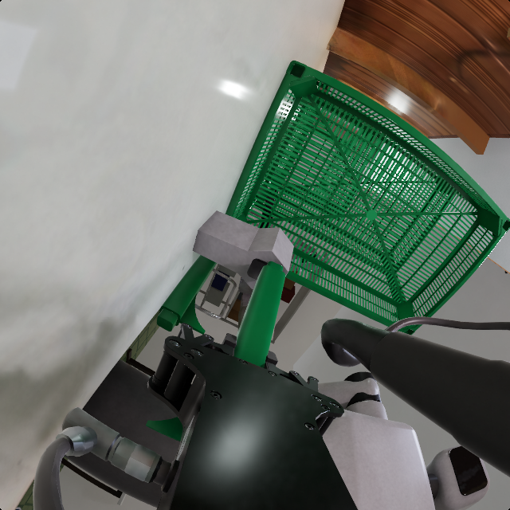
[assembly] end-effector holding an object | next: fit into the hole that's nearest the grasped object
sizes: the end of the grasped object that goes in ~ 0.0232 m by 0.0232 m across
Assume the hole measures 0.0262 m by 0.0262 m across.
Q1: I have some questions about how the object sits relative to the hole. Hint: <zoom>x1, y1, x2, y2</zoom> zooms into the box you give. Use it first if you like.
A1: <zoom>240, 250, 340, 350</zoom>
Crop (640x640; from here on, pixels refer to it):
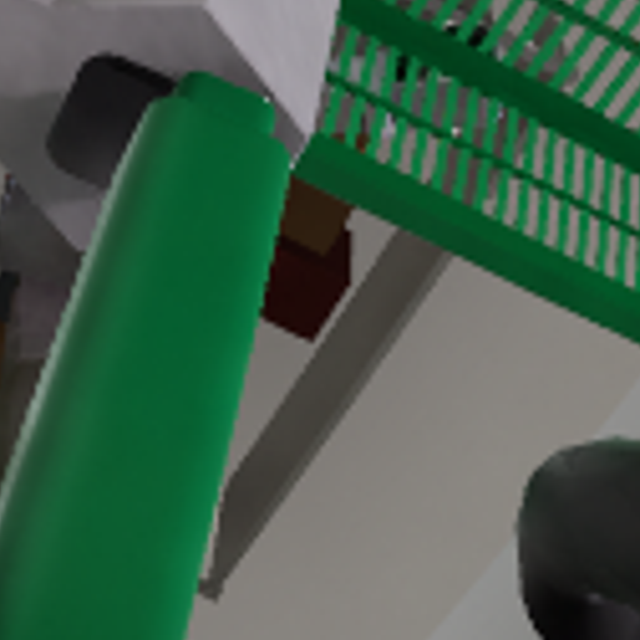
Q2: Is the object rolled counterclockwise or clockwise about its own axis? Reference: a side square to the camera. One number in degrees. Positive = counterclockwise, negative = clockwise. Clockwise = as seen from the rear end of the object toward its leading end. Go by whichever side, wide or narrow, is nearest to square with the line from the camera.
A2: -9
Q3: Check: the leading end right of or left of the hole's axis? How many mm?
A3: right, 11.1 mm
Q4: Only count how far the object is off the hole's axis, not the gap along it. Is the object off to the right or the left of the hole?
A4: It's off to the right.
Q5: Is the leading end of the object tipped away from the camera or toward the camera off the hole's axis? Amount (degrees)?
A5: 0°
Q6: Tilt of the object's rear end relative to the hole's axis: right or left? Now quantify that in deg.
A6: 0°
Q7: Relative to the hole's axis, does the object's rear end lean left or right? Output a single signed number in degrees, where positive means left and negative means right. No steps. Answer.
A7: 0
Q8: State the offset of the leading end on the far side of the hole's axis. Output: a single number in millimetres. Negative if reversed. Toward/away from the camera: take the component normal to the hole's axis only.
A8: -9.7
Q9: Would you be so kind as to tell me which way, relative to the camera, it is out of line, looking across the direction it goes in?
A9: Toward the camera
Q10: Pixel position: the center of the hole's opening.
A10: (136,136)
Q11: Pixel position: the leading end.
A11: (215,120)
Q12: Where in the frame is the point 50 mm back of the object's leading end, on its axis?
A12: (152,338)
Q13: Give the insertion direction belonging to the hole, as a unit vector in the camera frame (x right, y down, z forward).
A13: [0.23, -0.52, 0.82]
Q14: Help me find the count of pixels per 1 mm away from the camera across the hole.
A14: 4.9
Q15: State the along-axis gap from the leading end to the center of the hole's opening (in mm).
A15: 2.3 mm
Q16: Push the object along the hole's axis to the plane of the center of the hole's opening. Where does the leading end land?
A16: (218,112)
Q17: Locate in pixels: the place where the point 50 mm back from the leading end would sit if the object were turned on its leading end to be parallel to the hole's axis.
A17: (150,337)
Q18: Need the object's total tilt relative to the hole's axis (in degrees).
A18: 0°
